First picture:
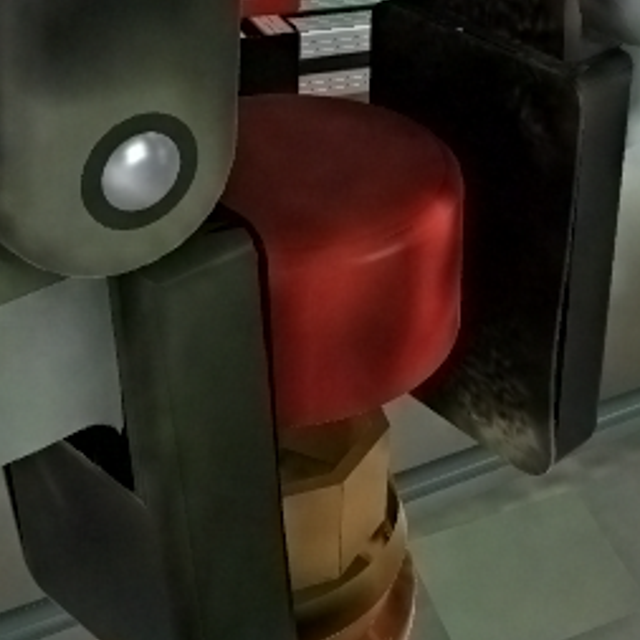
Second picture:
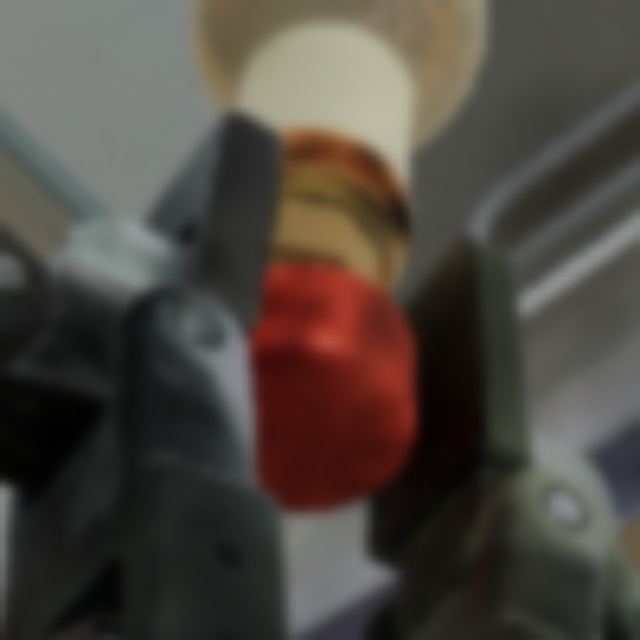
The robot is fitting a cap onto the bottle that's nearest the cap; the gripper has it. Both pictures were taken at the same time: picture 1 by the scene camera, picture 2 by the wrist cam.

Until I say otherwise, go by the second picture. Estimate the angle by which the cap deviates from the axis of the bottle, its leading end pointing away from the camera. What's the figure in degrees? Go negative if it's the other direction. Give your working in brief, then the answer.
If it were straight, the cap would be seen about 36° from end-on
It's seen about 38° from end-on
Its back end leans 38 - 36 = 2° farther from the camera, so its leading end points closer to the camera
So: -2
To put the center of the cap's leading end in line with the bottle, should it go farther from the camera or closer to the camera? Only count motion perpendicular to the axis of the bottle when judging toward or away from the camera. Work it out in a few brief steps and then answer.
The second picture: leading end at [303, 353], bottle at [292, 313]
The first picture: leading end at [294, 321], bottle at [264, 421]
Let g be the gap along the axis, d the offset away from the second picture's camera, and s the offset to the right in the second picture
s ≈ 1.9 mm
In the second picture it looks 4.2 mm out along the axis: 0.57 g + 0.82 d - 0.01 s = 4.2
In the first picture it looks 2.1 mm across the axis (right is positive): -0.88 d - 0.48 s = 2.1
Solving: g = 12.3 mm, d = -3.4 mm
So: farther
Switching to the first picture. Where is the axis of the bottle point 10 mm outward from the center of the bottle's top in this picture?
[264, 321]
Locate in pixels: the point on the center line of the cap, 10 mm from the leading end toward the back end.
[289, 209]
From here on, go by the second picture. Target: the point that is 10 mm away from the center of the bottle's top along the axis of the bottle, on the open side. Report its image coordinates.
[285, 363]
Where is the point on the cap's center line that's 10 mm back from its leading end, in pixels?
[298, 410]
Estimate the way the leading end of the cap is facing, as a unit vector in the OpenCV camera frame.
[0.10, -0.39, 0.92]
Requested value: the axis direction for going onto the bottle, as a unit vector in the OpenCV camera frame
[0.12, -0.36, 0.92]
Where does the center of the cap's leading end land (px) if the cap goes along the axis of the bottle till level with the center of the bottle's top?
[312, 291]
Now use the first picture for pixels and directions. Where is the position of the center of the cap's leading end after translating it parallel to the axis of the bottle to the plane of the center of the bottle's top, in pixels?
[293, 445]
